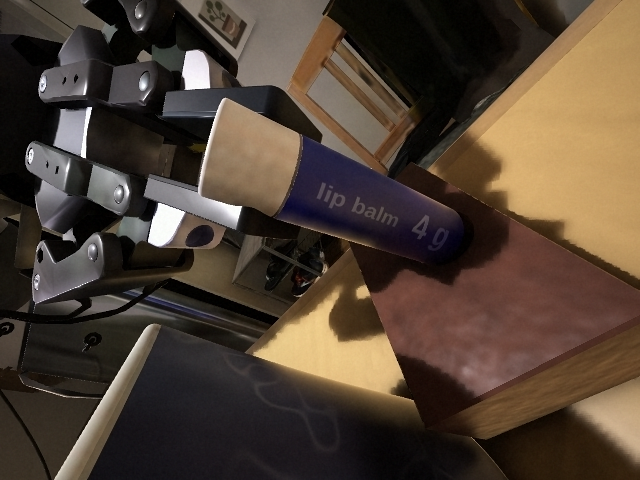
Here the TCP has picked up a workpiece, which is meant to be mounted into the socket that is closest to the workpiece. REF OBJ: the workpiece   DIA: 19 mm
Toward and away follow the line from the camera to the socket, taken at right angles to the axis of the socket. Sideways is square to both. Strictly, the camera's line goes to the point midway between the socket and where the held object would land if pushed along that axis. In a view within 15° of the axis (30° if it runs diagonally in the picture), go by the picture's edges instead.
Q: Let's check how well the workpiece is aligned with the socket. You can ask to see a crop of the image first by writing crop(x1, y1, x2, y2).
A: crop(260, 10, 560, 310)
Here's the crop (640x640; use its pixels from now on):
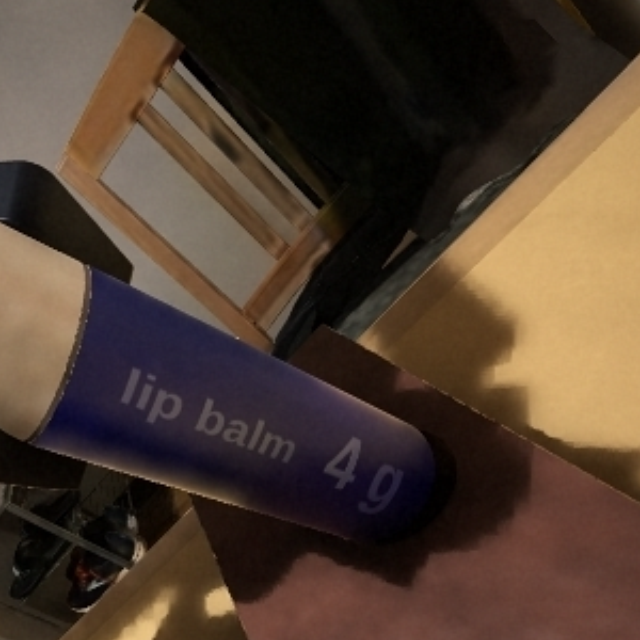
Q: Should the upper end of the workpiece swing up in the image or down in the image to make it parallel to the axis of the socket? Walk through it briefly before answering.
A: Lower end at (371, 480)
50 mm back along its center line: (68, 362)
If it were straight, that would be at (108, 262)
The difference has a component of 98.7 px down in the image
At about 9.64 px/mm, that's 98.7 / 9.64 = 10.2 mm
Its upper end leans asin(10.2 / 50) = 12° that way, so its lower end points up in the image
Answer: Up
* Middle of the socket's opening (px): (384, 486)
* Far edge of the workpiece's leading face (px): (334, 450)
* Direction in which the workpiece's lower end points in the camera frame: [0.86, 0.24, 0.44]
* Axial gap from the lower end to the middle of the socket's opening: 2.9 mm
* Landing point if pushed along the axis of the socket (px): (382, 489)
